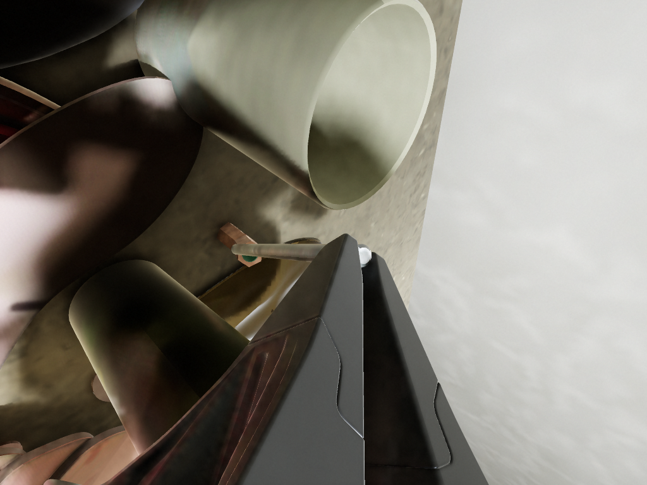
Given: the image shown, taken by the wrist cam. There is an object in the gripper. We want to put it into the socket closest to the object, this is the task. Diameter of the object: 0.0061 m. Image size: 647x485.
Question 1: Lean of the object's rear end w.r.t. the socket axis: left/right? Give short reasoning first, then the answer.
Leading end at (236, 249)
50 mm back along its center line: (261, 250)
If it were straight, that would be at (244, 264)
The difference has a component of 17.6 px right
At about 2.16 px/mm, that's 17.6 / 2.16 = 8.1 mm
Its rear end leans asin(8.1 / 50) = 9° that way, so its leading end points left
Final answer: Right

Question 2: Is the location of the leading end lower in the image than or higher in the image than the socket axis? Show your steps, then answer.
Leading end at (236, 249), socket at (250, 254)
Gap along the axis ≈ 1.9 mm
Pushed straight in, it lands at (235, 248)
Its miss has a component of 6.0 px up in the image
Scale that way ≈ 1.64 px/mm
Offset = 6.0 / 1.64 = 3.7 mm
Final answer: Higher

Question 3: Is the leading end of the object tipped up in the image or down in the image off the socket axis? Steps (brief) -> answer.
Leading end at (236, 249)
50 mm back along its center line: (261, 250)
If it were straight, that would be at (244, 264)
The difference has a component of 12.5 px up in the image
At about 2.11 px/mm, that's 12.5 / 2.11 = 5.9 mm
Its rear end leans asin(5.9 / 50) = 7° that way, so its leading end points down in the image
Final answer: Down

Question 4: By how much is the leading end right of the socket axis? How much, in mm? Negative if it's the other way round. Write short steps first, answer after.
Leading end at (236, 249), socket at (250, 254)
Gap along the axis ≈ 1.9 mm
Pushed straight in, it lands at (235, 248)
Its miss has a component of 14.2 px left
Scale that way ≈ 1.69 px/mm
Offset = 14.2 / 1.69 = 8.4 mm
Final answer: -8.4
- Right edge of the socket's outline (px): (257, 253)
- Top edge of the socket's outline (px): (249, 246)
